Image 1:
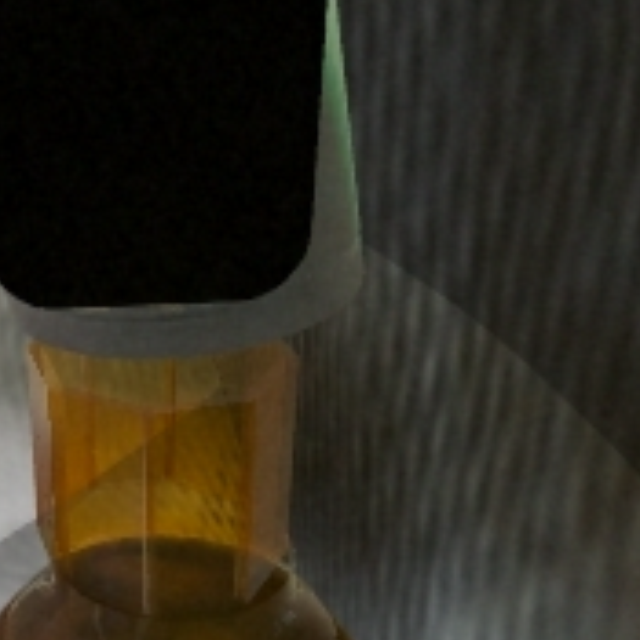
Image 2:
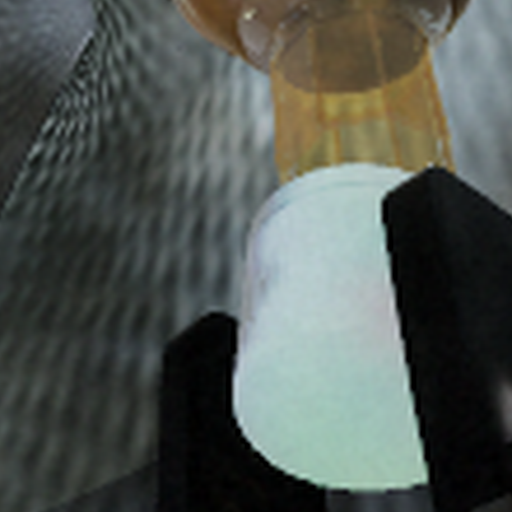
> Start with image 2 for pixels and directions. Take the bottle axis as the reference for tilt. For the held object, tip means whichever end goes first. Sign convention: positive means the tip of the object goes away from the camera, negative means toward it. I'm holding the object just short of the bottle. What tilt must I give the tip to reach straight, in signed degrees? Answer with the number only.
-6
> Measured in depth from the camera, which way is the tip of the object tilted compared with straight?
Away from the camera
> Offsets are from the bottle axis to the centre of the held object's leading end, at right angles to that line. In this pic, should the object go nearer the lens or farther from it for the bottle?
Nearer
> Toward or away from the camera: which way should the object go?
Toward the camera
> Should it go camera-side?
Yes.
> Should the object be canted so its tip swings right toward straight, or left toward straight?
Left
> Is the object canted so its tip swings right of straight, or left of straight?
Right
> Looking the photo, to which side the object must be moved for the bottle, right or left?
Right
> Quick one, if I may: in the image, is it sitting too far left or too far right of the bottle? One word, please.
left
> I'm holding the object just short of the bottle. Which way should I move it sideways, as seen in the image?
Right.
